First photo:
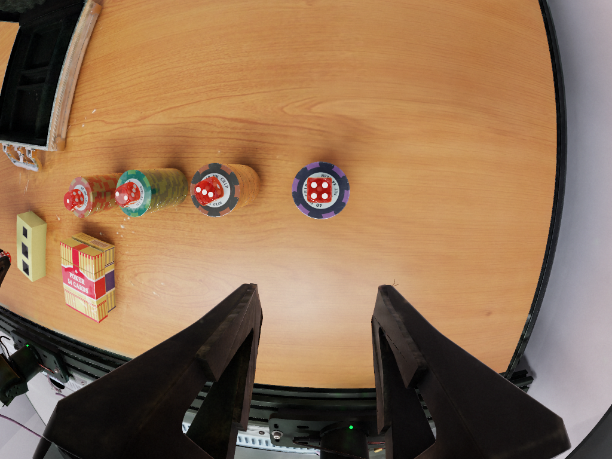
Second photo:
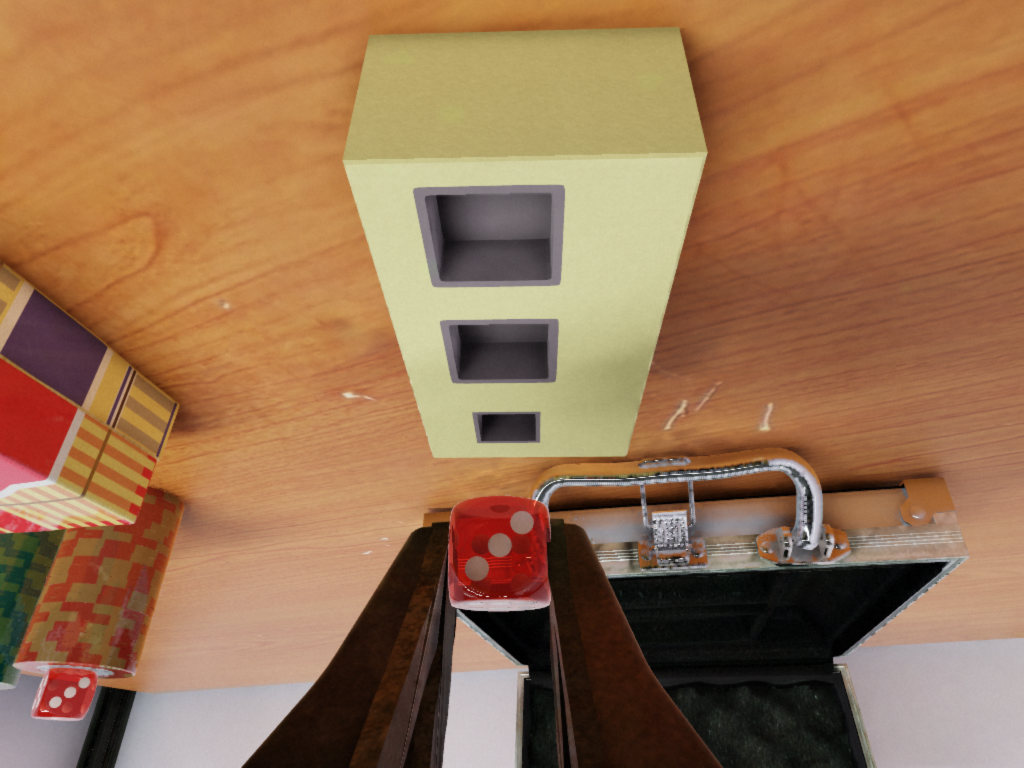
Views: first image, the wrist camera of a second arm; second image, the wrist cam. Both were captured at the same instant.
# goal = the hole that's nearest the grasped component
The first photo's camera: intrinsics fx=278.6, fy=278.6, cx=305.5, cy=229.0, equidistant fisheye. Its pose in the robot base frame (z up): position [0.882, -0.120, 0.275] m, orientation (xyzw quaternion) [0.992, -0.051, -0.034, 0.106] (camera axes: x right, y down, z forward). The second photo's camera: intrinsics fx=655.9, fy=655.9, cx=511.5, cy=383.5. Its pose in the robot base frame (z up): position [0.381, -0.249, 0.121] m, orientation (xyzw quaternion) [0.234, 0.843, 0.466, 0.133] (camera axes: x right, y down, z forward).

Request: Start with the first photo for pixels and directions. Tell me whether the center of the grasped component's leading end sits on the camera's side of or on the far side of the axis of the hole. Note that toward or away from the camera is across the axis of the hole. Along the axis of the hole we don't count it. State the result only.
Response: Far side
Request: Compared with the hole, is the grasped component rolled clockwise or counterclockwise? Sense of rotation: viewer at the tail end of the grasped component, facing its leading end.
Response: Clockwise
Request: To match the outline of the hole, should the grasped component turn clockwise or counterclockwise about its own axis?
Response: Counterclockwise
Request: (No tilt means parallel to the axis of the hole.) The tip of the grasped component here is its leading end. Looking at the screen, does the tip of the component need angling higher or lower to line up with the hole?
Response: Higher
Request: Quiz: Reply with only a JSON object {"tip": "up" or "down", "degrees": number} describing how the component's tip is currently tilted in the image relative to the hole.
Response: {"tip": "down", "degrees": 6}
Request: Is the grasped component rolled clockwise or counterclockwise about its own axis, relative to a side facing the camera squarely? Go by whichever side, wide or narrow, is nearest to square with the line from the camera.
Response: Clockwise
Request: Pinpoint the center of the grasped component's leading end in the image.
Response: (9, 257)
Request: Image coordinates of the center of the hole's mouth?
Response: (25, 250)
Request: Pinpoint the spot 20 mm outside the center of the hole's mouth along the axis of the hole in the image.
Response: (15, 254)
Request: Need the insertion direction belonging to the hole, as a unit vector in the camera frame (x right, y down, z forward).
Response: [0.06, -0.21, 0.98]
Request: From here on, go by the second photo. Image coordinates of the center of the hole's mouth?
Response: (501, 353)
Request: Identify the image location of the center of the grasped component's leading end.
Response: (500, 507)
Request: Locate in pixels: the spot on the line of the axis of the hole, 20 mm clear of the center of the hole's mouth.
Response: (499, 444)
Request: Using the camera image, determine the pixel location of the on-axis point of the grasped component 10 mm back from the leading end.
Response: (500, 568)
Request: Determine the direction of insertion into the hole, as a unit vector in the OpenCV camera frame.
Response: [0.01, -0.85, 0.53]
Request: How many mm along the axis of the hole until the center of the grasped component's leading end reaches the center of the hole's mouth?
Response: 33 mm
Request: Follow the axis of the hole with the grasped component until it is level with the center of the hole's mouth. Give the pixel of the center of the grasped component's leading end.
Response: (503, 347)
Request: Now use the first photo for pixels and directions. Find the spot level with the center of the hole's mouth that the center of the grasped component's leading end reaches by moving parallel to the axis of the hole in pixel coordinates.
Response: (24, 251)
